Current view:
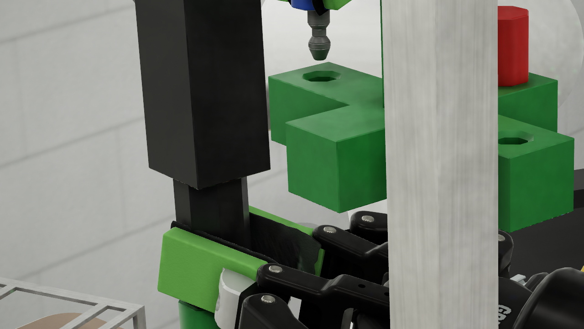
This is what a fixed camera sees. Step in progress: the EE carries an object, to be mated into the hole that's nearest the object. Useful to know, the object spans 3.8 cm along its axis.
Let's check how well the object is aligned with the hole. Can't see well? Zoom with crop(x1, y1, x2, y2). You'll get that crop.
crop(250, 0, 360, 110)
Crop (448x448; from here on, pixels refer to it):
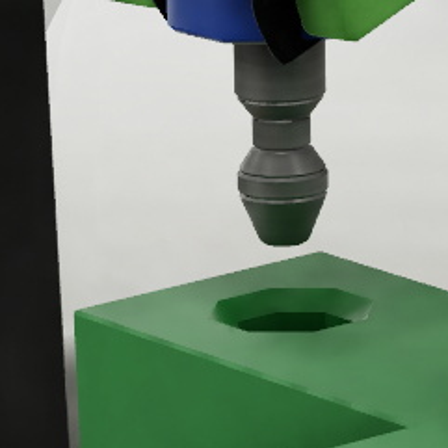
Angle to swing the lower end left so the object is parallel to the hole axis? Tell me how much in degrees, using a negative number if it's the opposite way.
-1
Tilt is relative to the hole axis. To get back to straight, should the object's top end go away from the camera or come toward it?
Toward
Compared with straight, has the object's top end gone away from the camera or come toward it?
Away
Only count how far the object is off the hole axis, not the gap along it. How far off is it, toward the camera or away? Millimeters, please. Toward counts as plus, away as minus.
-7 mm
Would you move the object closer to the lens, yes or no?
Yes
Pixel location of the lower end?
[284, 242]
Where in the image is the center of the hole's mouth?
[291, 309]
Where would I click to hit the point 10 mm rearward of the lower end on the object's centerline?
[281, 114]
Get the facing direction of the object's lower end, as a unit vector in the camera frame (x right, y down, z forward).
[0.03, 0.96, 0.29]
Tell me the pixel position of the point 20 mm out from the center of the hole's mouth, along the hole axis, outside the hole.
[281, 52]
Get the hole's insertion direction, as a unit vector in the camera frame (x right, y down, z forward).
[0.04, 0.94, 0.33]
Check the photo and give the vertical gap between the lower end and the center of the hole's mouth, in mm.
3
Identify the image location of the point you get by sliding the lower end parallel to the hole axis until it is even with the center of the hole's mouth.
[286, 284]
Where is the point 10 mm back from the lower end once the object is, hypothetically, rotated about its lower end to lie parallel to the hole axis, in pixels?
[279, 115]
